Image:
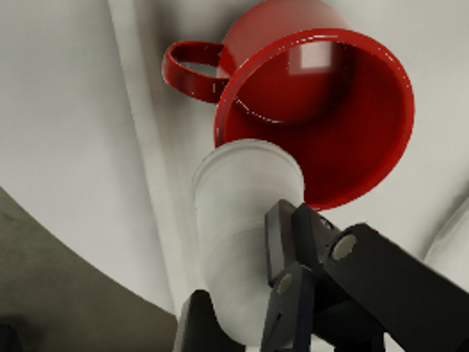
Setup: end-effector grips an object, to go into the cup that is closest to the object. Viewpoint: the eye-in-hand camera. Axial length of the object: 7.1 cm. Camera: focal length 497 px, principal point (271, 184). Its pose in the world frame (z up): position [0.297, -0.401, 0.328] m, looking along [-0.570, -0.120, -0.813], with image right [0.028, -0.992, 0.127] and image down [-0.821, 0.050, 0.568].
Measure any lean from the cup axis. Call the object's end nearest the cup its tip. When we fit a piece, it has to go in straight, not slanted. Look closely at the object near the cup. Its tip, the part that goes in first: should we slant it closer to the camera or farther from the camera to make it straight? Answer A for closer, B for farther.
A

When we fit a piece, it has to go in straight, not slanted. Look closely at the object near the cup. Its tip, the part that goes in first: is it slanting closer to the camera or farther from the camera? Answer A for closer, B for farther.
B

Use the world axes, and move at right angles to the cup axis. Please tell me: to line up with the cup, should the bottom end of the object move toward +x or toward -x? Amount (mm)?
+x, 10.0 mm

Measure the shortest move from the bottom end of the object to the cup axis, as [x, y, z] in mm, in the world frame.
[10.0, -33.6, 0.0]

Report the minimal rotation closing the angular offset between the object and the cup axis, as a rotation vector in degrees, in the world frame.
[1, -3, 0]

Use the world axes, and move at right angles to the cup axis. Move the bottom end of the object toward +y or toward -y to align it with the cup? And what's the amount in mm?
-y, 33.6 mm
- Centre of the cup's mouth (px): (318, 132)
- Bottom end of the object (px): (247, 188)
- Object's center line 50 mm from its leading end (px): (259, 271)
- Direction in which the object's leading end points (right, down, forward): [-0.12, -0.52, 0.84]
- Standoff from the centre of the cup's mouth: 26.2 mm
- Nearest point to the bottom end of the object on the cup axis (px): (331, 164)
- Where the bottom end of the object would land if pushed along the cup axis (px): (242, 155)
